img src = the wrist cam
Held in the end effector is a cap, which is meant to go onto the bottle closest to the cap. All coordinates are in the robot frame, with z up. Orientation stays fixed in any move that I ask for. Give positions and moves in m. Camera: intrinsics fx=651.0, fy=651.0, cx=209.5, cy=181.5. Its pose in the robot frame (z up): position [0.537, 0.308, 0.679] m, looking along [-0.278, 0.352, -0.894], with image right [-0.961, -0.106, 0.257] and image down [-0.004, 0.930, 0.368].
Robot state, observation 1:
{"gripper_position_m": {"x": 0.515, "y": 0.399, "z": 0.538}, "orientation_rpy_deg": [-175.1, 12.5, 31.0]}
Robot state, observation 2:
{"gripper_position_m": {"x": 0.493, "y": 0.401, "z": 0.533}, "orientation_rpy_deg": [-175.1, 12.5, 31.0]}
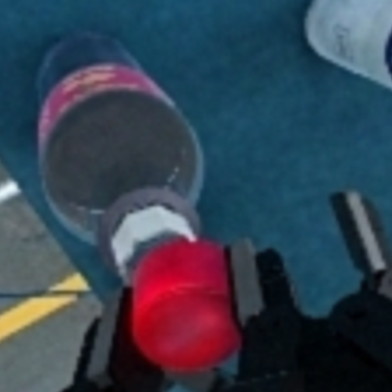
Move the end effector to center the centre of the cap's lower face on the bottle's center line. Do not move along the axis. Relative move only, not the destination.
{"x": 0.006, "y": -0.002, "z": 0.000}
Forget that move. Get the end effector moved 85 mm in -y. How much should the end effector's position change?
{"x": 0.000, "y": -0.085, "z": 0.000}
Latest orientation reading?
[-175.1, 12.5, 31.0]
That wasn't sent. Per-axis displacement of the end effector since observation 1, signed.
{"x": -0.022, "y": 0.002, "z": -0.005}
